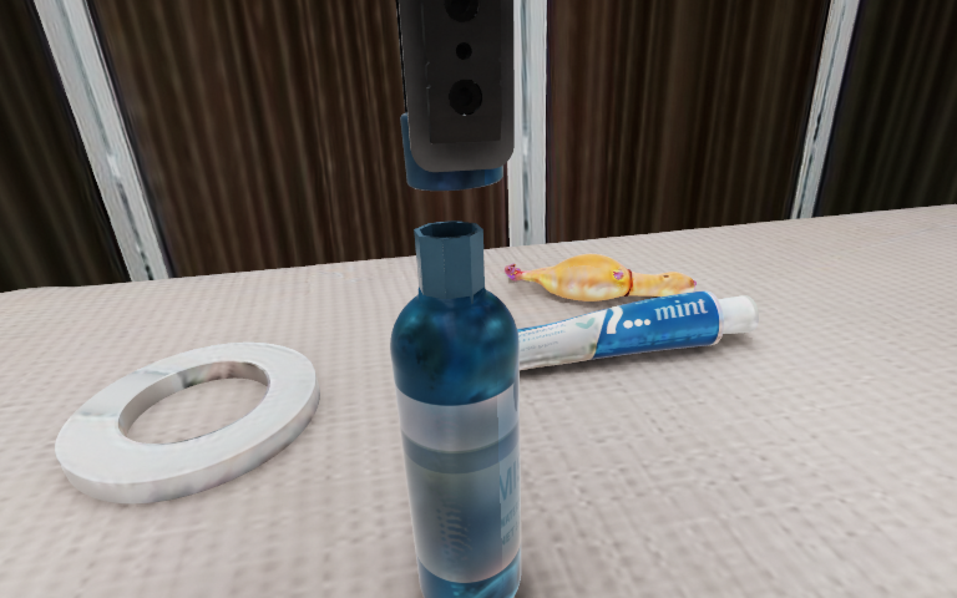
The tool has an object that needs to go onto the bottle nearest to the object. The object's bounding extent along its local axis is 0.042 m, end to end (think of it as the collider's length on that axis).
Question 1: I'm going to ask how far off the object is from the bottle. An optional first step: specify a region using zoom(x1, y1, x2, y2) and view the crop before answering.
zoom(380, 140, 540, 300)
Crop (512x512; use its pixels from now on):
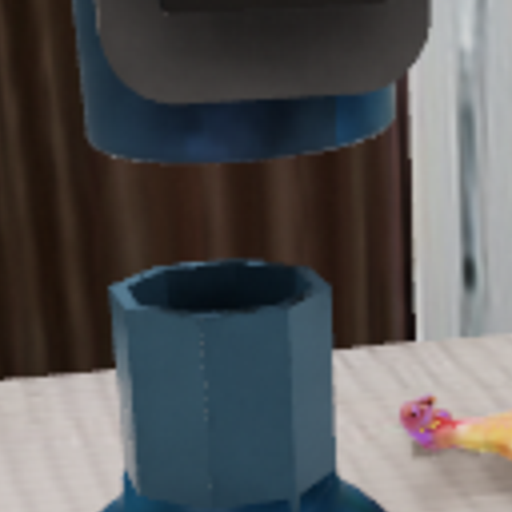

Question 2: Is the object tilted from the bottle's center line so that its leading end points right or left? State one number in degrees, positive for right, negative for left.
1

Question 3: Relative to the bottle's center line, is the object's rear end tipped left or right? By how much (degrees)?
left, 1 deg

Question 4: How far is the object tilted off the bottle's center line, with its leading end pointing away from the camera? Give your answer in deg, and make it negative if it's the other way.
0

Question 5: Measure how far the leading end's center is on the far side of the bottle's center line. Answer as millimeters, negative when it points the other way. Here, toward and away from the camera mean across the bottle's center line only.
-6.7

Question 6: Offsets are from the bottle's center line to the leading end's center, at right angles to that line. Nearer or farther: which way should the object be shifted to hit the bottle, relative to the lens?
Farther
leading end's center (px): (242, 133)
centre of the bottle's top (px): (217, 285)
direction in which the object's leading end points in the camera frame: [0.05, 0.92, 0.39]
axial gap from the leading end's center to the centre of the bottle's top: 14.1 mm
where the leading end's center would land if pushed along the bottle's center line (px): (252, 305)
